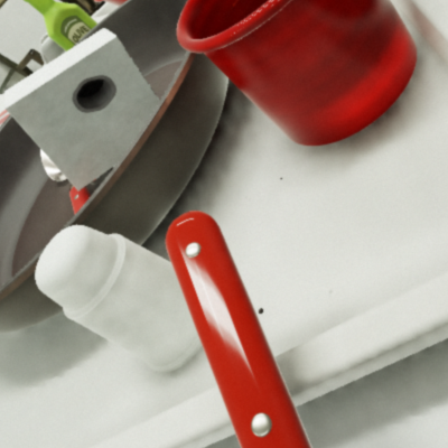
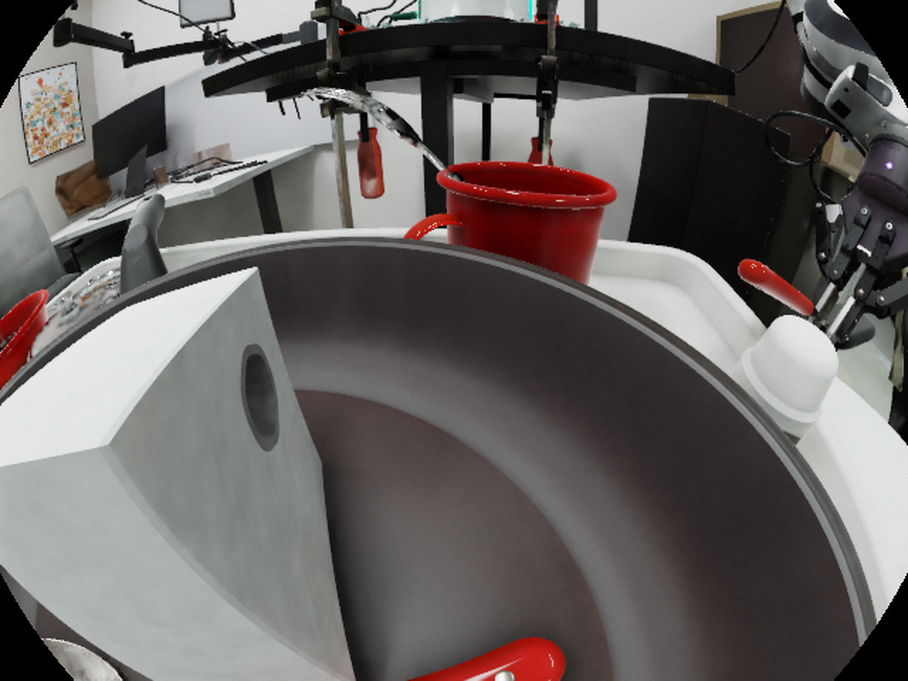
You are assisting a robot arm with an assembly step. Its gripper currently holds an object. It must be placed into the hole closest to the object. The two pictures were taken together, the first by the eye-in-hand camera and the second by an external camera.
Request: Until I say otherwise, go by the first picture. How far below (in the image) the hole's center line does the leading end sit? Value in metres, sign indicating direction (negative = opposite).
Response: -0.0026

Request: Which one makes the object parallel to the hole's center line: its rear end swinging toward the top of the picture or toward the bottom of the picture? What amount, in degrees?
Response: Up, 22 deg
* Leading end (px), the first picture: [184, 216]
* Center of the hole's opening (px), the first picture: [94, 94]
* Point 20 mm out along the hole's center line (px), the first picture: [99, 101]
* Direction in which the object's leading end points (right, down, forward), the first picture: [-0.38, -0.66, 0.64]
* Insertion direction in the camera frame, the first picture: [-0.43, -0.34, 0.84]
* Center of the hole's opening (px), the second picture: [261, 394]
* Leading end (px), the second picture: [745, 267]
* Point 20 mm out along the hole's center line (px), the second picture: [346, 373]
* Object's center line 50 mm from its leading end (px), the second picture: [784, 292]
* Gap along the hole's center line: 0.1898 m
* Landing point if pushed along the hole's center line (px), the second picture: [259, 383]
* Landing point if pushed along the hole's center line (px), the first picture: [93, 90]
